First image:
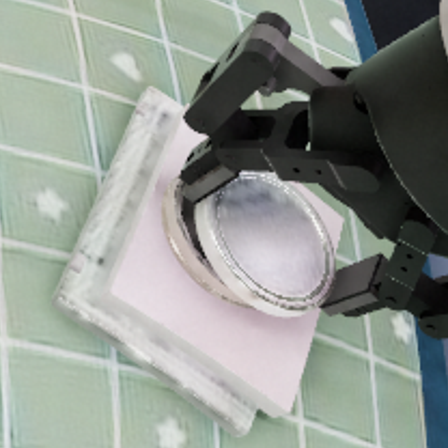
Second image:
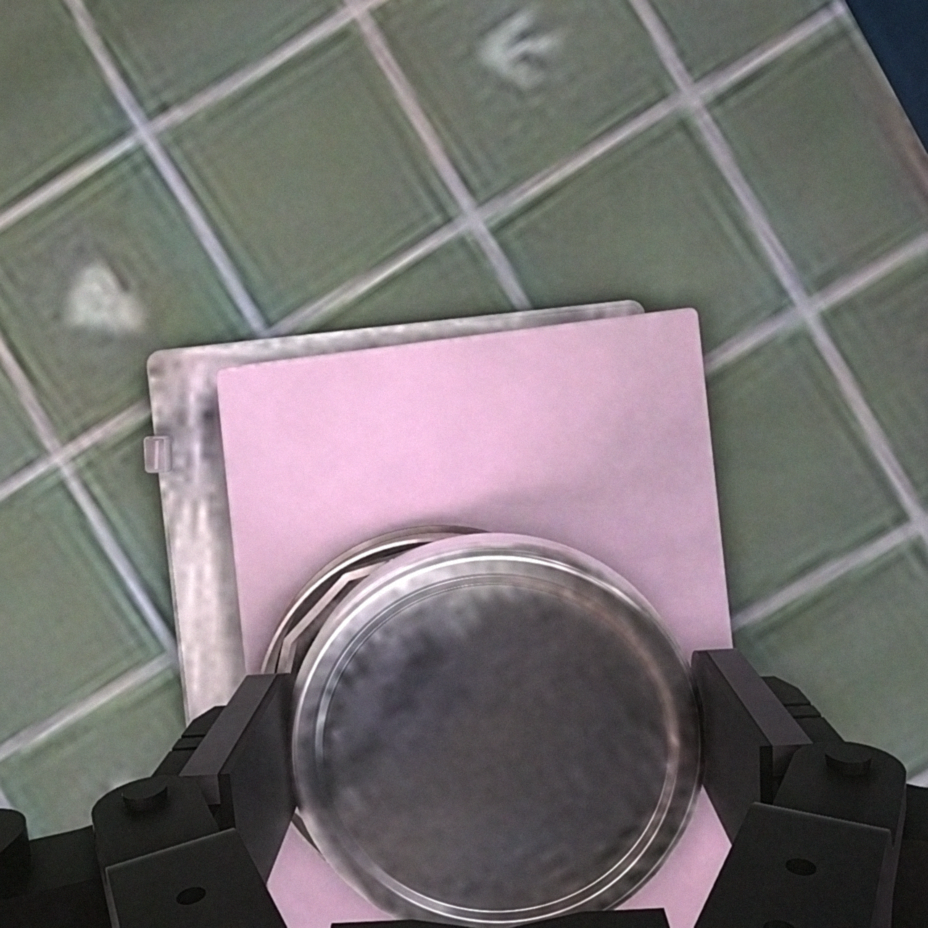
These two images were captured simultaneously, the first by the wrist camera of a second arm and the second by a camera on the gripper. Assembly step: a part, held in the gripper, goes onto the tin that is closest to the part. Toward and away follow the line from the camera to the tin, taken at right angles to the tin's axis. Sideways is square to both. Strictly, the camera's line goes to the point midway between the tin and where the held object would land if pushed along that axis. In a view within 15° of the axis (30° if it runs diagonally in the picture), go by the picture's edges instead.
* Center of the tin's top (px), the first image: [239, 231]
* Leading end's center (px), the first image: [262, 242]
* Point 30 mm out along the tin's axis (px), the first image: [278, 205]
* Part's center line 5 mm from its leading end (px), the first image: [269, 239]
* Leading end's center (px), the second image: [494, 728]
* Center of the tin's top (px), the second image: [438, 722]
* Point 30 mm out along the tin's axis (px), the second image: [424, 795]
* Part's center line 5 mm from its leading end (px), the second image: [494, 741]
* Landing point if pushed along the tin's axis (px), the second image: [494, 719]
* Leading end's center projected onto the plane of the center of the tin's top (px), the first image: [257, 246]
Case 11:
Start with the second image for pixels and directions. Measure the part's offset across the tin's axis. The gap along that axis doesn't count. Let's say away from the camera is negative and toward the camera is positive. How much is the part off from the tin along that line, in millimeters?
+1.3 mm
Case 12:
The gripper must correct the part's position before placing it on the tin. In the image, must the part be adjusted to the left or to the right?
To the left
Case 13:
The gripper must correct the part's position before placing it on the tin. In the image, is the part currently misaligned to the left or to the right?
To the right
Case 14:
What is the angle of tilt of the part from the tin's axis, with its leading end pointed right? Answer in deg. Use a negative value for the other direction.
-1
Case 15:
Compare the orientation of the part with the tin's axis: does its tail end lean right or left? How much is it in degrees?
1° right
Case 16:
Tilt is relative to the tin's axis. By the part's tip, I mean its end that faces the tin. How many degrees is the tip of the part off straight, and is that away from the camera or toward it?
4°, toward the camera
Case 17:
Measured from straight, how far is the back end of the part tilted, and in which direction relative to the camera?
4°, away from the camera
